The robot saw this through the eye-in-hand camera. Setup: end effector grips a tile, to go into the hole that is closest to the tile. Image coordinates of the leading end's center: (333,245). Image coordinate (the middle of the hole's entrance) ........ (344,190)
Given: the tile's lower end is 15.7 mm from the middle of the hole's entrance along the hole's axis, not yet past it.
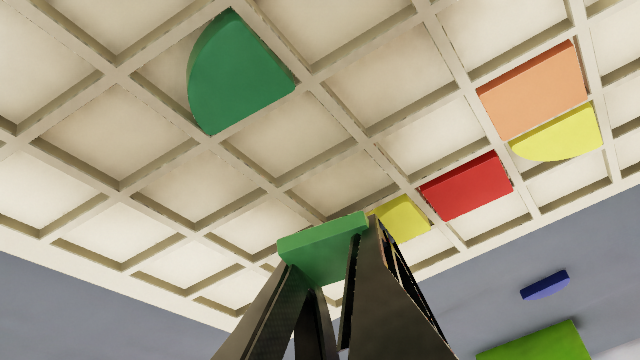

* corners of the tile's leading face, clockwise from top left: (274,239), (362,208), (387,250), (308,276)
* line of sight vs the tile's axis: 59°
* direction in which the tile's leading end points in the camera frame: [-0.16, -0.78, 0.61]
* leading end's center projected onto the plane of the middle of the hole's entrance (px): (321,200)
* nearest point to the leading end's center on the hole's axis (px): (358,235)
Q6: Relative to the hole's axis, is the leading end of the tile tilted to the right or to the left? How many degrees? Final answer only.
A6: 3° right
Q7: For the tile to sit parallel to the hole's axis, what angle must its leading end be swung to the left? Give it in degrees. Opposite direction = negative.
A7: 3
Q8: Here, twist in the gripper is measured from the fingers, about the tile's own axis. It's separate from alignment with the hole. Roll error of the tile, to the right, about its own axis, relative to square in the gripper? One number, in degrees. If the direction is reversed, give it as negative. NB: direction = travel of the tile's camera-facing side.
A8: 9
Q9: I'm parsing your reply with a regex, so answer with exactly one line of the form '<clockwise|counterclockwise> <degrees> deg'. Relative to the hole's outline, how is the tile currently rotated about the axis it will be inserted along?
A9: clockwise 10 deg
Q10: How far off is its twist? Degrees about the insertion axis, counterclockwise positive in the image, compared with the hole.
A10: -10
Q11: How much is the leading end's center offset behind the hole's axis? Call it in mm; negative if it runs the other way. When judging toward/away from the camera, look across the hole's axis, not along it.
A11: 1.5
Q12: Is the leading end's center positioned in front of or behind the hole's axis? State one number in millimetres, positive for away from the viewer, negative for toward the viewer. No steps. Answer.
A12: 1.5
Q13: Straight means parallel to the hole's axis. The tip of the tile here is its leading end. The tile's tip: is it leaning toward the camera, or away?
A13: away
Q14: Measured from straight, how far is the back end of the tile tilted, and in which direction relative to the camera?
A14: 2°, toward the camera
